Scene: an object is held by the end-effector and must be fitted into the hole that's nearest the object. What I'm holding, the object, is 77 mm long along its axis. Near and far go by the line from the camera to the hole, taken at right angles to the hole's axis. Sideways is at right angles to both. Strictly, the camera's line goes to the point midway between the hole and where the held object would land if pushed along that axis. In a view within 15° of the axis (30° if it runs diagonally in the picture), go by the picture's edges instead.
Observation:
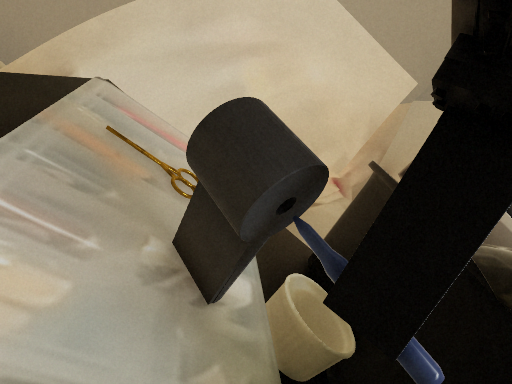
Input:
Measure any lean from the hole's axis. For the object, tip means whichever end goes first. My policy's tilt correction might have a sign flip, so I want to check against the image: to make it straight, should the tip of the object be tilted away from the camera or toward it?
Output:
The tip should be tilted away from the camera.
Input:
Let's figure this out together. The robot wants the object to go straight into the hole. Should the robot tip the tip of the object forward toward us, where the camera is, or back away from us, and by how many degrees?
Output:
Back away from us, 2 degrees.
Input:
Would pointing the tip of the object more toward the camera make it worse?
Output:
Yes
